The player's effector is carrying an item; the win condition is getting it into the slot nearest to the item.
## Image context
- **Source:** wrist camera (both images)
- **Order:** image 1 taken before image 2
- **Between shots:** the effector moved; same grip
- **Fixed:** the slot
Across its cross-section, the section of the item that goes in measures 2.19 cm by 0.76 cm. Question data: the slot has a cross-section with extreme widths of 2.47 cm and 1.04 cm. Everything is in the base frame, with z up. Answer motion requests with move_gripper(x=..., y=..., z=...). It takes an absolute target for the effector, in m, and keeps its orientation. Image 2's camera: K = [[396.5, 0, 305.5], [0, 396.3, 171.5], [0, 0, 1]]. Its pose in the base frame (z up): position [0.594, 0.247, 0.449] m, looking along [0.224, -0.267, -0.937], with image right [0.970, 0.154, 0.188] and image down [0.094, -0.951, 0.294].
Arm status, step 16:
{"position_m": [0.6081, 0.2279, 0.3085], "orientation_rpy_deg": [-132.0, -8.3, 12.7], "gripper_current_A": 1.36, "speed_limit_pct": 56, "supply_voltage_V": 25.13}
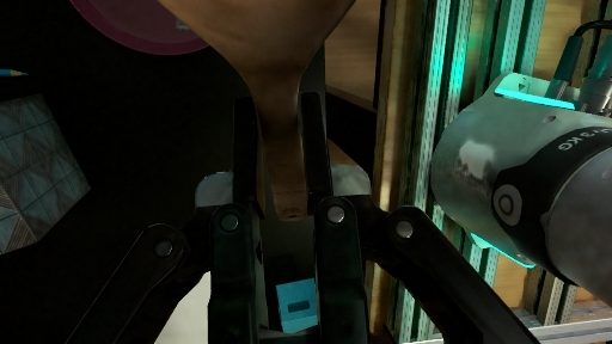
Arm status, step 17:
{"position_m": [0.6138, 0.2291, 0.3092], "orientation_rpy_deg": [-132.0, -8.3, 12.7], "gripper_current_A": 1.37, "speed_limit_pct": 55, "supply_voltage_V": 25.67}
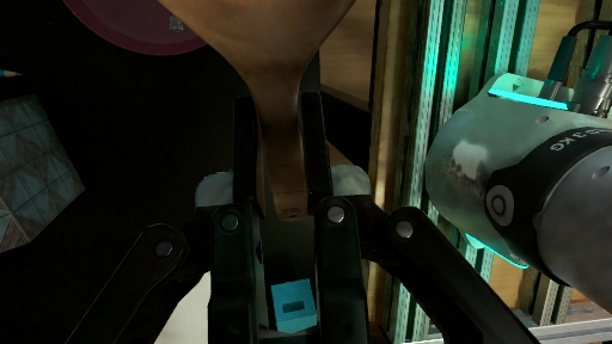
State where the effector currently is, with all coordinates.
[0.6138, 0.2291, 0.3092]
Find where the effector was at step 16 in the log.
[0.6081, 0.2279, 0.3085]
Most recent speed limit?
55%
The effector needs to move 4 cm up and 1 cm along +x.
move_gripper(x=0.6238, y=0.2291, z=0.3492)
